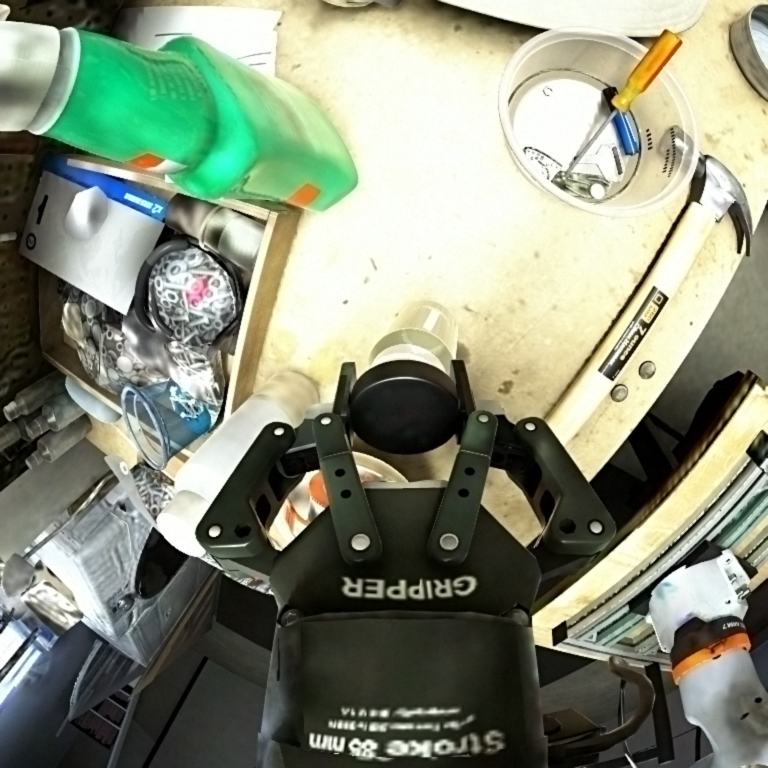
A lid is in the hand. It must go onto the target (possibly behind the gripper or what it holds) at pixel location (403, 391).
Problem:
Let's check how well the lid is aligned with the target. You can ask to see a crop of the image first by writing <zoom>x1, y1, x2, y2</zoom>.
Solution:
<zoom>360, 310, 520, 470</zoom>
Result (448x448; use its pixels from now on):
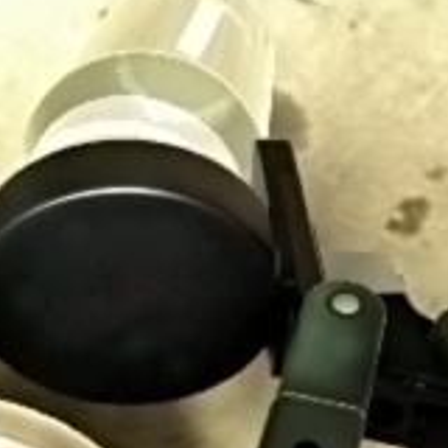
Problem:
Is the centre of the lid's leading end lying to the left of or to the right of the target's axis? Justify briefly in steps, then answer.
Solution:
Leading end at (126, 259), target at (122, 229)
Gap along the axis ≈ 9.5 mm
Pushed straight on, it lands at (134, 233)
Its miss has a component of 13.1 px to the right
Scale that way ≈ 5.82 px/mm
Offset = 13.1 / 5.82 = 2.3 mm
=> right
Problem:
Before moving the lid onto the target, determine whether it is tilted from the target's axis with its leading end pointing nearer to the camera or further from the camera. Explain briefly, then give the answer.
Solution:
Leading end at (126, 259)
10 mm back along its center line: (124, 303)
If it were straight, that would be at (116, 288)
The difference has a component of 12.3 px further from the camera
At about 5.48 px/mm, that's 12.3 / 5.48 = 2.2 mm
Its rear end leans asin(2.2 / 10) = 13° that way, so its leading end points nearer to the camera
=> nearer
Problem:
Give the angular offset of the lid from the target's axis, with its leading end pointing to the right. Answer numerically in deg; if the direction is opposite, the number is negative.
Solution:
-12
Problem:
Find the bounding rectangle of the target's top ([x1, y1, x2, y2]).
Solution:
[8, 119, 239, 329]
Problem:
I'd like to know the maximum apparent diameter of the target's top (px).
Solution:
235
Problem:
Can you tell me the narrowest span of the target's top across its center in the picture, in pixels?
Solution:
208
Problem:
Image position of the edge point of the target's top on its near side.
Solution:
(158, 125)
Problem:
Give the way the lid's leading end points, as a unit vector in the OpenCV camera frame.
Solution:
[0.06, -0.66, 0.75]
